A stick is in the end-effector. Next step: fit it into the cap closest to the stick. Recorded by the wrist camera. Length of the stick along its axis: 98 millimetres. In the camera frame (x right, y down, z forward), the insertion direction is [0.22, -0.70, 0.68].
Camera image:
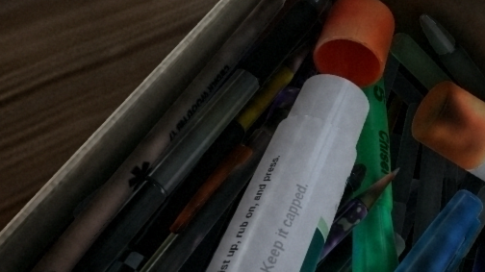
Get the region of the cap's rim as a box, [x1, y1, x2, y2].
[315, 39, 380, 86]

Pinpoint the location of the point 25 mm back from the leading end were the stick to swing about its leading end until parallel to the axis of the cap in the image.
(315, 159)

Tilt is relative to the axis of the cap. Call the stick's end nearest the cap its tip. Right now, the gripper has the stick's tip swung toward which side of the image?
Right

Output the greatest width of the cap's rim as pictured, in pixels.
67

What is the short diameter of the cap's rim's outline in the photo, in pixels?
45

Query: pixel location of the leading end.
(335, 99)

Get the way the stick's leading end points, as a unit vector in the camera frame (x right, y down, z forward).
[0.29, -0.68, 0.67]

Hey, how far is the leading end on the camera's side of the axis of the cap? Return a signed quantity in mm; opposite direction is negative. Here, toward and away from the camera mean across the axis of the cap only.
5.4

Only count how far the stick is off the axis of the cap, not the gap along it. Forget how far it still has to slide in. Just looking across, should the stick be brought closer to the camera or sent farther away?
farther away

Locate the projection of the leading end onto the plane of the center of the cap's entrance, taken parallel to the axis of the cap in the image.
(350, 53)

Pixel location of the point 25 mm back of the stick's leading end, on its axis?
(310, 158)

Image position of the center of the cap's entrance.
(347, 63)

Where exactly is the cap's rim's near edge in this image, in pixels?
(355, 41)

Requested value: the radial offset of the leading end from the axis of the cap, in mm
5.4
